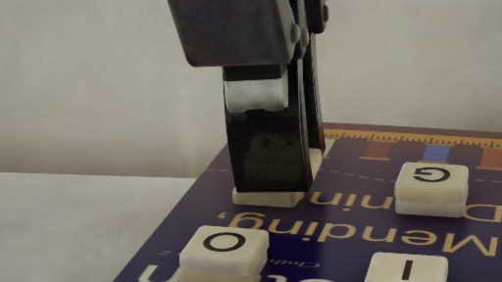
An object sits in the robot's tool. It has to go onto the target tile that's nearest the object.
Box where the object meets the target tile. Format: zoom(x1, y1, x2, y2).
zoom(180, 50, 380, 250)
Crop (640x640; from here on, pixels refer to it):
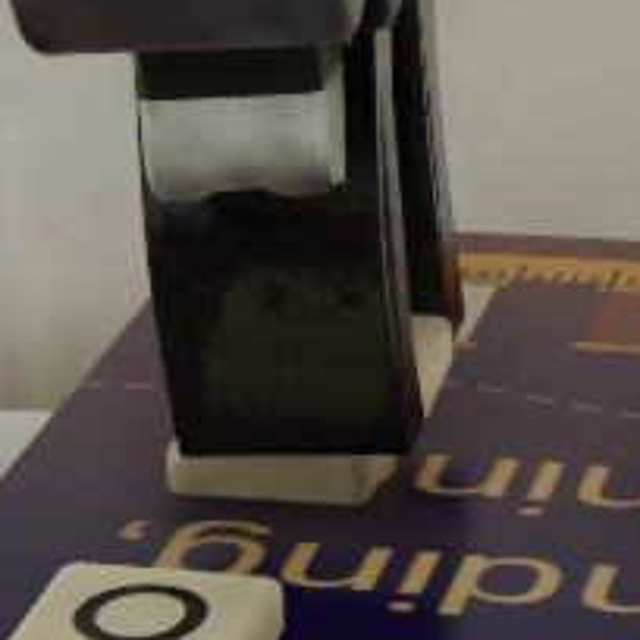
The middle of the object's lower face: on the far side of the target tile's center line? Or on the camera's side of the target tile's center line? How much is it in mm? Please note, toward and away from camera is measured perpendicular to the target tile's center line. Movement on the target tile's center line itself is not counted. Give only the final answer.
0.2 mm to the camera's side
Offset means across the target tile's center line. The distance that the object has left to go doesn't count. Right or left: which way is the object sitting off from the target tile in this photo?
right
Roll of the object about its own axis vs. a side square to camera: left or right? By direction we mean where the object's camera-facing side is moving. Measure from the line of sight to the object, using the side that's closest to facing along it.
Left
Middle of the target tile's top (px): [287, 417]
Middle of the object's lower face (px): [337, 389]
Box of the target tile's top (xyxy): [160, 374, 409, 463]
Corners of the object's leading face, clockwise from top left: [258, 349], [455, 356], [421, 432], [214, 424]
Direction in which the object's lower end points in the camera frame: [0.05, 0.94, 0.34]
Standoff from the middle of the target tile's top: 2.7 mm
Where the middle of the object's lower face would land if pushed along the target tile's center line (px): [338, 416]
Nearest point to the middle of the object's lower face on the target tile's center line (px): [286, 390]
